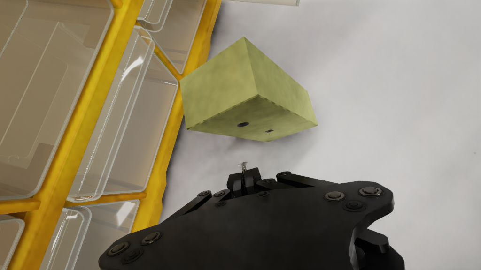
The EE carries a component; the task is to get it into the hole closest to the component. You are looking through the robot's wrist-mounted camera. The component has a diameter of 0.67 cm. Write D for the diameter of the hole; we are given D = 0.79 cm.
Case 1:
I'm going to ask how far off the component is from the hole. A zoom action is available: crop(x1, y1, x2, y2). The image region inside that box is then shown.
crop(180, 100, 280, 200)
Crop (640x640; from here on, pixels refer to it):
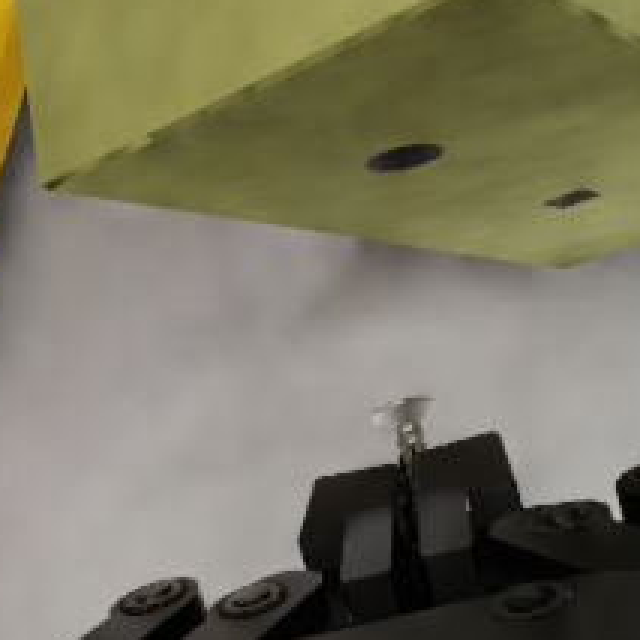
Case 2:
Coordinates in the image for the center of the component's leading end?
(402, 405)
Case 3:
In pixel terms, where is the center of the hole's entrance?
(404, 158)
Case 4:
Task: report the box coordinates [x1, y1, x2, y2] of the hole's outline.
[367, 144, 441, 171]
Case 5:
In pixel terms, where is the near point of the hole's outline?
(402, 146)
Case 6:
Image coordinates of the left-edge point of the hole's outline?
(367, 165)
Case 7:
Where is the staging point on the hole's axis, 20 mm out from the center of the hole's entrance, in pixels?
(443, 340)
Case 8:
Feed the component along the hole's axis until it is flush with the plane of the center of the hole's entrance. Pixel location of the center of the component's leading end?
(355, 175)
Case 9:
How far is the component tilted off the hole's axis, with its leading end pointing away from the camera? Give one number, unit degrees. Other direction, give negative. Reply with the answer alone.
+6
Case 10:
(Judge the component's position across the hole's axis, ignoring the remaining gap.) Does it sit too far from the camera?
Yes.
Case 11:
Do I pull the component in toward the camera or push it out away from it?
Pull it in toward the camera, 3 mm.
